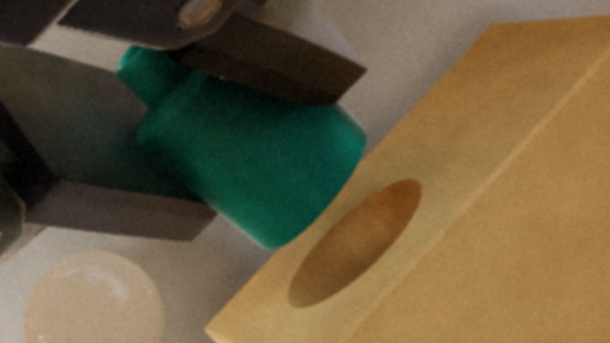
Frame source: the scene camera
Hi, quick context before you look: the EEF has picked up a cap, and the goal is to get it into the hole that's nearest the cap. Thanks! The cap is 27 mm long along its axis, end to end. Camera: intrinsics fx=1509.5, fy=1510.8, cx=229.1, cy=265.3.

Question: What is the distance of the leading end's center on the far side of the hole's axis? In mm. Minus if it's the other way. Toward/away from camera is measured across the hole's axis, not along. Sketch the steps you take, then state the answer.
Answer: Leading end at (317, 191), hole at (354, 242)
Gap along the axis ≈ 5.6 mm
Pushed straight in, it lands at (348, 224)
Its miss has a component of 17.1 px away from the camera
Scale that way ≈ 2.89 px/mm
Offset = 17.1 / 2.89 = 5.9 mm
=> 5.9

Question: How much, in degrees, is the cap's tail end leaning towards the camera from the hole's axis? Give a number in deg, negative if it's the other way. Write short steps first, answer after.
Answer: If it were straight, the cap would be seen about 72° from end-on
It's seen about 74° from end-on
Its tail end leans 74 - 72 = 2° away from the camera, so its leading end points towards the camera
=> -2

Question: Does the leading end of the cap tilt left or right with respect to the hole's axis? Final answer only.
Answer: Right

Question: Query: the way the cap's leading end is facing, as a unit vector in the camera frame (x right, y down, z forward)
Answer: [0.73, 0.62, 0.27]

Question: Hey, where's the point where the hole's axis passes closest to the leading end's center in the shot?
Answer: (322, 208)
